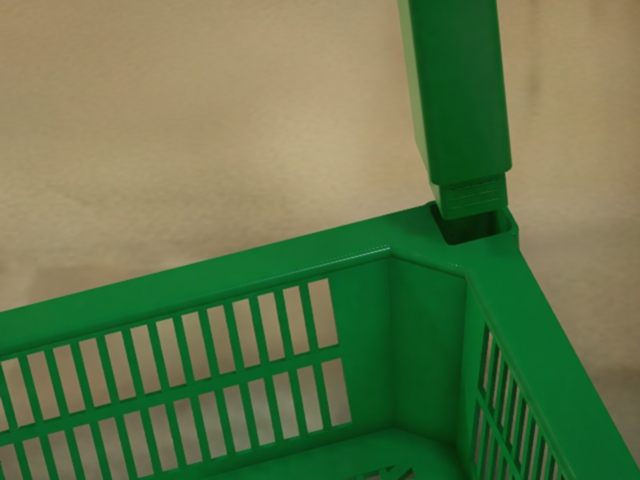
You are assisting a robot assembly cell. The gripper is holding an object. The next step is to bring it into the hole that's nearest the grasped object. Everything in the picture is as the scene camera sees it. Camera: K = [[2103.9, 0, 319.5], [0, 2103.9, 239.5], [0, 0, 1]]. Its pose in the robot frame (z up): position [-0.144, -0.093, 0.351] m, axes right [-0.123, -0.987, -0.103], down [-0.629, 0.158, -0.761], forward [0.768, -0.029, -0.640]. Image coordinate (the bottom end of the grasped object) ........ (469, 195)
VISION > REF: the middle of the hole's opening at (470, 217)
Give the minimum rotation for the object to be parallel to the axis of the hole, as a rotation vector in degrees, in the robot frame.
[1, -4, 0]

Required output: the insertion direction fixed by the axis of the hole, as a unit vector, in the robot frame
[0.00, 0.00, -1.00]

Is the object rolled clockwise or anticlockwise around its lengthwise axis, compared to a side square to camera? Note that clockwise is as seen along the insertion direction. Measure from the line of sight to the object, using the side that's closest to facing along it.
anticlockwise

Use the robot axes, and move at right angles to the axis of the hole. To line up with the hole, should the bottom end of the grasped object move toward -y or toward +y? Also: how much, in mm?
0 mm

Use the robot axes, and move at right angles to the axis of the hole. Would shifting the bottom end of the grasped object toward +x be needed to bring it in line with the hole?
yes

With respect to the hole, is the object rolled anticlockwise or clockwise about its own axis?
clockwise

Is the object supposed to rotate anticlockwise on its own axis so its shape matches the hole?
yes

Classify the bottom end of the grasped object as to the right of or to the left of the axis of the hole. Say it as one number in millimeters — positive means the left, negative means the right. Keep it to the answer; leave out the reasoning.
0

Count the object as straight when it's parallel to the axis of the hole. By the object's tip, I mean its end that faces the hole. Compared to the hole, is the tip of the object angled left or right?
Right.

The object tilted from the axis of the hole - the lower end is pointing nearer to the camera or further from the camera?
nearer

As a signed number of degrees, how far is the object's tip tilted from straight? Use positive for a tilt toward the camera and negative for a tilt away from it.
+3°

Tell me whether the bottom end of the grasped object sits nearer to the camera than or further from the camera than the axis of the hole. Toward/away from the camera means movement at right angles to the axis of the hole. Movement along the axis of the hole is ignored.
nearer

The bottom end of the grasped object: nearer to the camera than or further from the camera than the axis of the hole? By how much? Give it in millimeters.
nearer, 3 mm
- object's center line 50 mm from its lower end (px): (448, 10)
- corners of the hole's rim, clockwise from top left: (427, 205), (491, 189), (514, 229), (448, 246)
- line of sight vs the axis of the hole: 50 degrees
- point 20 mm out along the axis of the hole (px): (465, 150)
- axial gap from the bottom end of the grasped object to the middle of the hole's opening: 9 mm
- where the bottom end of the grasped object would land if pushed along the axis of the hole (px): (471, 225)
